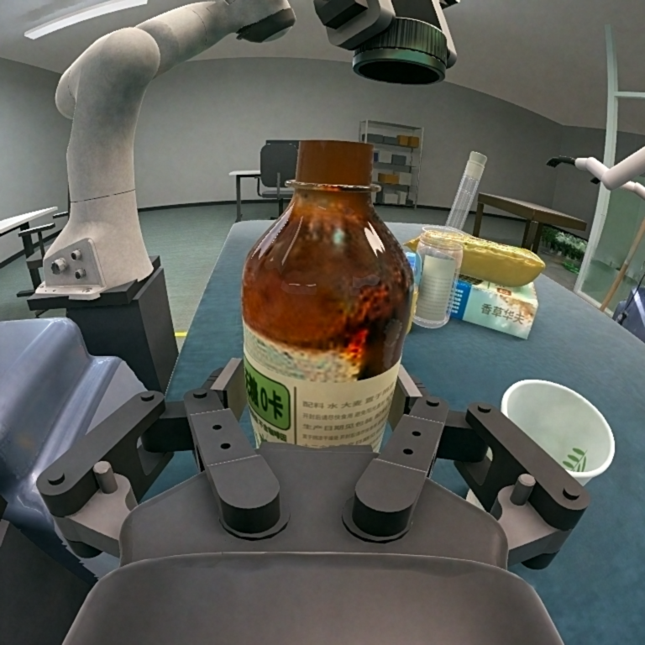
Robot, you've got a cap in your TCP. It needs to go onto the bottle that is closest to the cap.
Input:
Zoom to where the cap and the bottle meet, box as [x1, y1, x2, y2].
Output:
[240, 0, 530, 290]
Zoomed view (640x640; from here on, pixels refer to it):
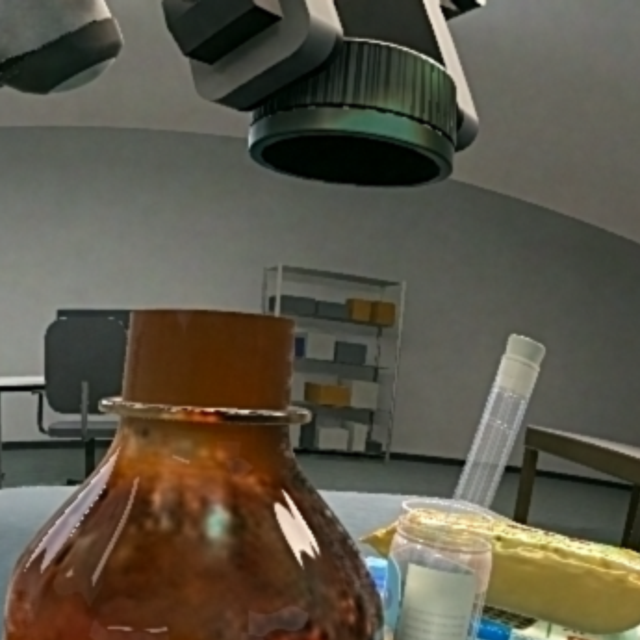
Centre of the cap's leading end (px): (350, 162)
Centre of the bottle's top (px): (213, 314)
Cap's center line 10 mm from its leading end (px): (353, 106)
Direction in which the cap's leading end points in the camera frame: [-0.05, 0.88, 0.47]
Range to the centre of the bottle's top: 11.5 cm
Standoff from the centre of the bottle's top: 26.8 mm
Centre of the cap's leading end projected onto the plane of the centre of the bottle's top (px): (340, 325)
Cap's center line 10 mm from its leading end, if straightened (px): (353, 105)
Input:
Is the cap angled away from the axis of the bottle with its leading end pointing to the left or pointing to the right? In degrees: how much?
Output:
0 degrees
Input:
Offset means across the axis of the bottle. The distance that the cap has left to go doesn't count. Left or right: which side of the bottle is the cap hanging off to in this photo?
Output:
right
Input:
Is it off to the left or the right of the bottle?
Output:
right
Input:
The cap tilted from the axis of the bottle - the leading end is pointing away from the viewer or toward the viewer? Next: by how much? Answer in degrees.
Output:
1 degree toward
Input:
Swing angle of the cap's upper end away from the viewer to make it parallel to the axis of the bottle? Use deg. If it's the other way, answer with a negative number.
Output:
-1
